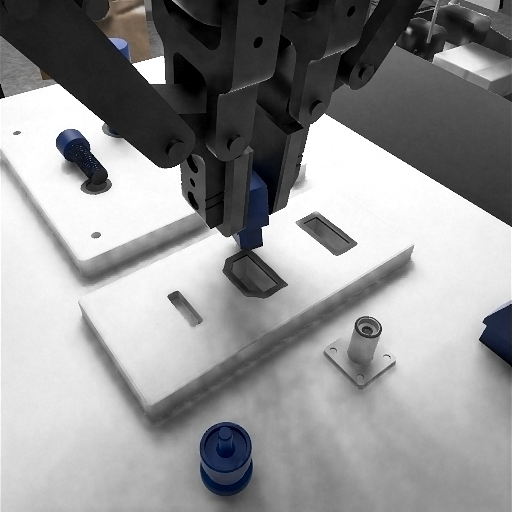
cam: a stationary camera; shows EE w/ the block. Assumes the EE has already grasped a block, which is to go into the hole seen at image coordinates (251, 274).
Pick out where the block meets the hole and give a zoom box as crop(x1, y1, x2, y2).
crop(170, 180, 310, 320)
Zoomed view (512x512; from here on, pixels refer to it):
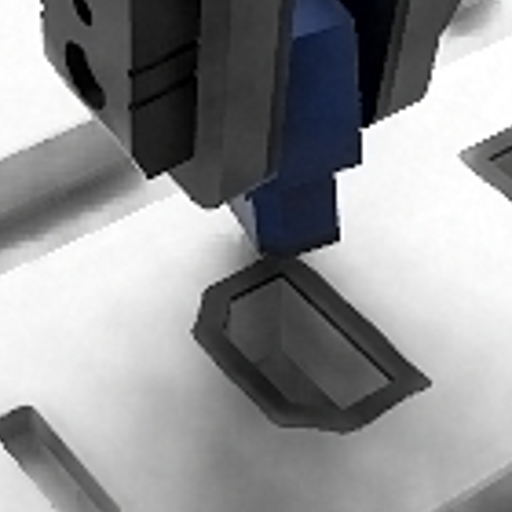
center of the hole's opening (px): [296, 344]
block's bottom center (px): [272, 207]
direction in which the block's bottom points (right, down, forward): [0.07, 0.76, 0.65]
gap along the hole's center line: 5.7 mm
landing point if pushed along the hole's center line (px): [272, 248]
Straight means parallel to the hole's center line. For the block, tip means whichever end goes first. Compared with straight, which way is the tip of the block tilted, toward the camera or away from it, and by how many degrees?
Toward the camera, 4°
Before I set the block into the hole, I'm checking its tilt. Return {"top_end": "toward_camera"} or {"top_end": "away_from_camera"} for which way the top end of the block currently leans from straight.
{"top_end": "away_from_camera"}
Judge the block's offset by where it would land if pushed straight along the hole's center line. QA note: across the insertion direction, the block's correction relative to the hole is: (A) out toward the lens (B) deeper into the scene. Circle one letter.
A
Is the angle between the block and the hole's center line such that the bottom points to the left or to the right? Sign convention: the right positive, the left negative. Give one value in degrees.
5
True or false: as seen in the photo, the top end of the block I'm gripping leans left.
True
